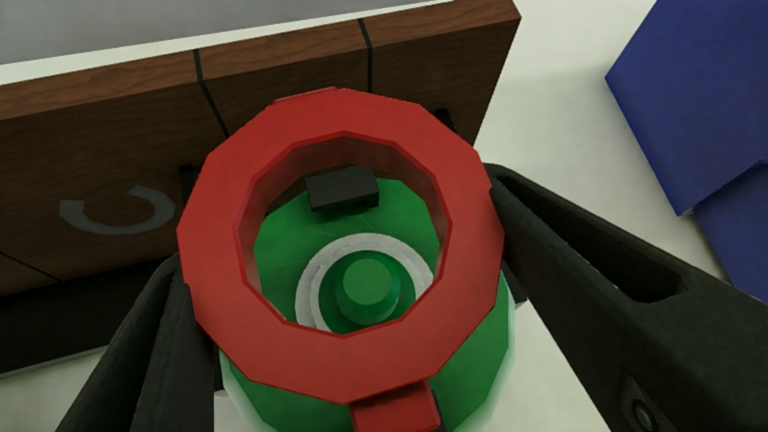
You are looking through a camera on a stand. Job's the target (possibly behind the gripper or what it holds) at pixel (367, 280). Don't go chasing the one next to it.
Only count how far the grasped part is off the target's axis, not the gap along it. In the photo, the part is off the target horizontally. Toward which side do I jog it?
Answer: The right side
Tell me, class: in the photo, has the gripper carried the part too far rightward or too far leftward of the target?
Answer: It has carried it too far leftward.
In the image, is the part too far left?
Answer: Yes
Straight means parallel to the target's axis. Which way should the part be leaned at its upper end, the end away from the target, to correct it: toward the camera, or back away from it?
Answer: Back away from it
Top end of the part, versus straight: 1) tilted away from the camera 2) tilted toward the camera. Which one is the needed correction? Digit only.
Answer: 1
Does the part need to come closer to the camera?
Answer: No.
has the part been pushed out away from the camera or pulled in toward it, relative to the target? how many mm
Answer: pulled in toward the camera, 2.3 mm
